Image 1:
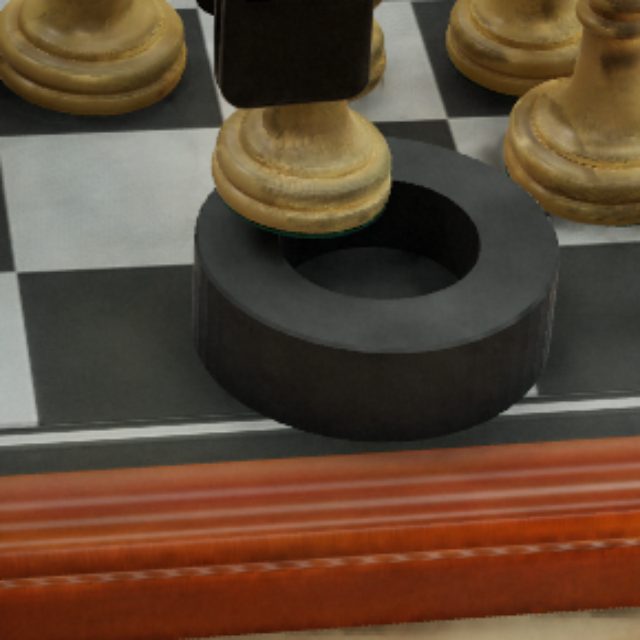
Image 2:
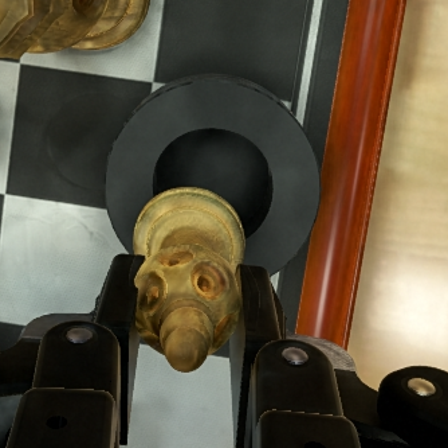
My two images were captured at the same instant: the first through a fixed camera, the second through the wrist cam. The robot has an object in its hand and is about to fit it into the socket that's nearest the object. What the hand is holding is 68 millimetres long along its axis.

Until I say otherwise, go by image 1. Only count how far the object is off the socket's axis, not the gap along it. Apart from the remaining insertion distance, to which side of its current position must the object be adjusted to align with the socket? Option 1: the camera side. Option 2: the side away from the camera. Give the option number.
1
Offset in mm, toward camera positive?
-1.9 mm
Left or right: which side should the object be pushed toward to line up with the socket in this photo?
right
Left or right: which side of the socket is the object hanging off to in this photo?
left
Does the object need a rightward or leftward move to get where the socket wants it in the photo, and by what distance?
Rightward, 12.9 mm
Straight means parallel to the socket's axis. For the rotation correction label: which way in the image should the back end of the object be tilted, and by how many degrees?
Left, 2.9°
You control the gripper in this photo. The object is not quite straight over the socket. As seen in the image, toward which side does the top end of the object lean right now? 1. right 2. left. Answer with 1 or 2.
1
